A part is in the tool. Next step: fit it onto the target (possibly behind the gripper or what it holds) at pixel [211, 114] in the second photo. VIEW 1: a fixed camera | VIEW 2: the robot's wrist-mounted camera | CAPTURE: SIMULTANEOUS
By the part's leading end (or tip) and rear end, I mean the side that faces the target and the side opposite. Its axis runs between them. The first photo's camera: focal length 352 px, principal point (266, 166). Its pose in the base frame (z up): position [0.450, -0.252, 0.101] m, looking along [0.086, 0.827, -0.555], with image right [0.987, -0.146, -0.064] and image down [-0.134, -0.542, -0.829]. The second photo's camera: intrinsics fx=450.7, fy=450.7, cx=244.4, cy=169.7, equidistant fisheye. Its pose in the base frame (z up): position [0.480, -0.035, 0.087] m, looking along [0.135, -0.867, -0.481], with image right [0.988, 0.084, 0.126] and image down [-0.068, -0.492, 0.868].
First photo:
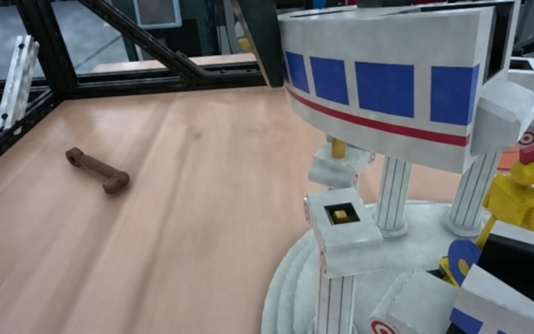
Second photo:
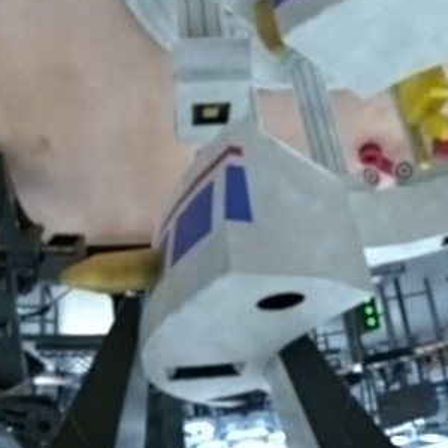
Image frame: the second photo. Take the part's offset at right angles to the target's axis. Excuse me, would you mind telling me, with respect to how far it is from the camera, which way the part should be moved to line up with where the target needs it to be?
Nearer the camera
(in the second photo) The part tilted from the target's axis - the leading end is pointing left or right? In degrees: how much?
0.2° right
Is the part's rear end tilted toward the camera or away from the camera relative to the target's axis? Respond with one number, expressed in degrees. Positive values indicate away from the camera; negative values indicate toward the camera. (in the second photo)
-9.3
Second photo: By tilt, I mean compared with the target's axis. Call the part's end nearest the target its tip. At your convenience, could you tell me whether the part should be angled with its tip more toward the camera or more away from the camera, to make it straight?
Toward
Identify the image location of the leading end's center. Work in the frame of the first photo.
(351, 104)
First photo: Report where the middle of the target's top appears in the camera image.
(341, 213)
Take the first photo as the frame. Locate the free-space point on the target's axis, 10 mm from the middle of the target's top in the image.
(343, 193)
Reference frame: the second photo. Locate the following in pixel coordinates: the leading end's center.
(227, 268)
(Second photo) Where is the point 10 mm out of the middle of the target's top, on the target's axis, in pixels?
(213, 141)
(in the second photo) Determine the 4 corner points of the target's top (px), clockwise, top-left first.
(172, 82), (252, 78), (242, 141), (176, 145)
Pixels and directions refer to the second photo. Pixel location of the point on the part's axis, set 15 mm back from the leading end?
(233, 321)
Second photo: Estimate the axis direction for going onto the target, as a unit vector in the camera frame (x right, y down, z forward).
[-0.13, -0.87, 0.48]
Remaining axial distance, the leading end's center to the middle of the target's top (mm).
49 mm
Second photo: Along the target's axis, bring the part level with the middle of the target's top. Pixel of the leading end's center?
(210, 118)
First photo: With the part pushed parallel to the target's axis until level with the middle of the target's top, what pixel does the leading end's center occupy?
(343, 216)
